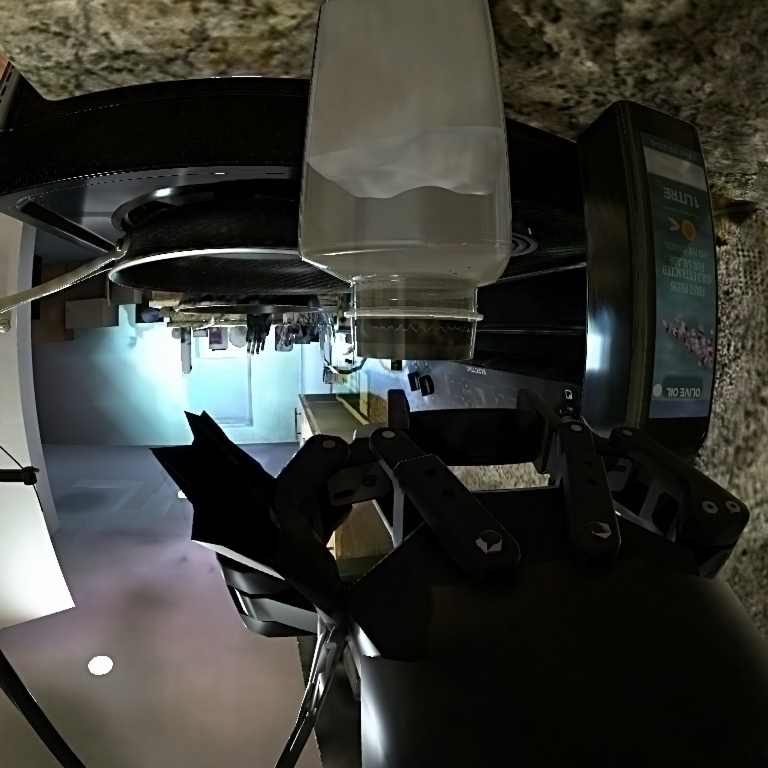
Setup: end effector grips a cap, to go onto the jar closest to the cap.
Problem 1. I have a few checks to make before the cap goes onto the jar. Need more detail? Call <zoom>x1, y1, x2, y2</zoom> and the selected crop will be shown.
<zoom>300, 180, 740, 620</zoom>
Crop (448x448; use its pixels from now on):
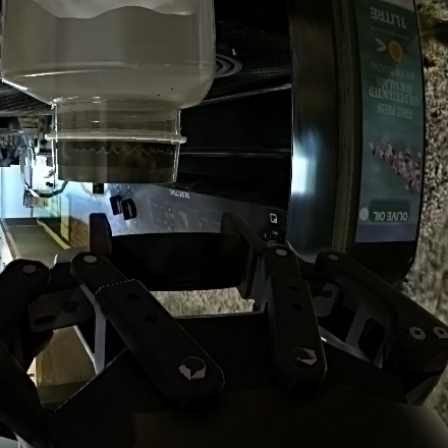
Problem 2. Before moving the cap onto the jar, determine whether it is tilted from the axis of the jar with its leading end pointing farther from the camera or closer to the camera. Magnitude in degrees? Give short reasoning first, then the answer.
Leading end at (171, 238)
10 mm back along its center line: (172, 263)
If it were straight, that would be at (170, 262)
The difference has a component of 1.9 px closer to the camera
At about 0.69 px/mm, that's 1.9 / 0.69 = 2.8 mm
Its rear end leans asin(2.8 / 10) = 16° that way, so its leading end points farther from the camera
So: 16° farther
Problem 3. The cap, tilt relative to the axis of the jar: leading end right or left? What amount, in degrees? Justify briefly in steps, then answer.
Leading end at (171, 238)
10 mm back along its center line: (172, 263)
If it were straight, that would be at (170, 262)
The difference has a component of 1.2 px right
At about 2.48 px/mm, that's 1.2 / 2.48 = 0.5 mm
Its rear end leans asin(0.5 / 10) = 3° that way, so its leading end points left
So: 3° left
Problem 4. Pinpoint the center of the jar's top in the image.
(114, 179)
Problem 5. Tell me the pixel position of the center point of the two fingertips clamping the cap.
(163, 232)
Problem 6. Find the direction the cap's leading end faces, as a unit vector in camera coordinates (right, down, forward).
[0.01, -0.99, 0.15]
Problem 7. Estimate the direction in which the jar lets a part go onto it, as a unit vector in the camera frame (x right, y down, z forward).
[0.01, -0.99, -0.14]
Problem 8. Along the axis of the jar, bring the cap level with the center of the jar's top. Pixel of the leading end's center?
(174, 181)
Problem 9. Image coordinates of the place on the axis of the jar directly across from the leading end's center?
(113, 234)
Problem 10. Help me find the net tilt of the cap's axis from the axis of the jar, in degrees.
16
